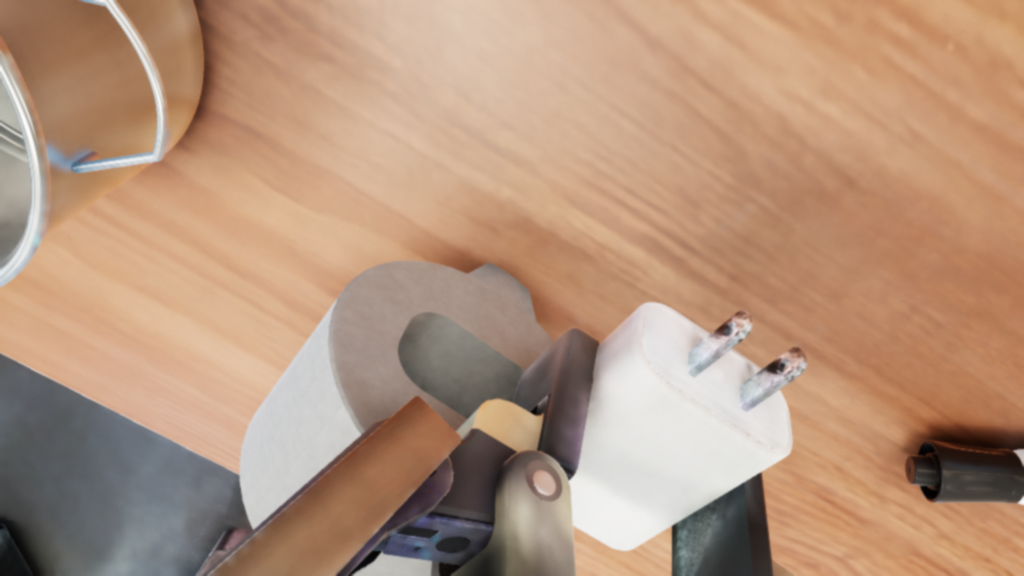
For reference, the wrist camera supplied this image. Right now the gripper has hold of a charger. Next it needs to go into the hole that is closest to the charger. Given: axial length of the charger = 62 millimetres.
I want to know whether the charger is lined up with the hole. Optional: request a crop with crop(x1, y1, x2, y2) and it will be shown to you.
crop(410, 16, 970, 576)
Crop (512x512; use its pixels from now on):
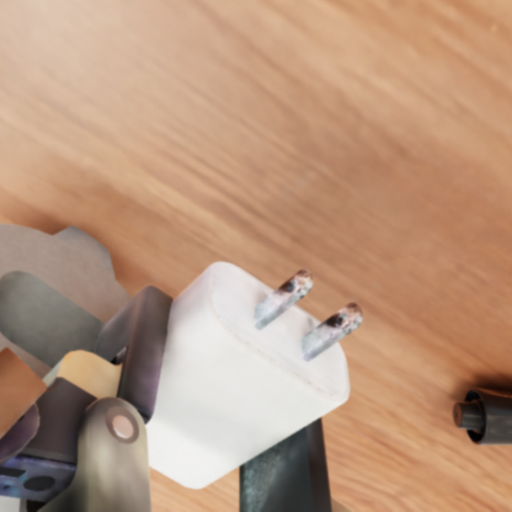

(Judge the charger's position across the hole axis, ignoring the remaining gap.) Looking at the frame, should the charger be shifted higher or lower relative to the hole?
Higher

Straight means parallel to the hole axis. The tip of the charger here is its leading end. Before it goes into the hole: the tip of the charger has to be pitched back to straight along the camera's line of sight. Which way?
Toward the lens
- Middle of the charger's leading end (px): (152, 425)
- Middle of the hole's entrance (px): (60, 331)
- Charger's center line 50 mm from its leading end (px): (290, 321)
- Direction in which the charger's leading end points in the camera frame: [-0.52, 0.60, 0.61]
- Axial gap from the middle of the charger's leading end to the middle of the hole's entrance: 2.4 mm
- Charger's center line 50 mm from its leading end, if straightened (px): (298, 314)
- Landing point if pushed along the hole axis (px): (146, 430)
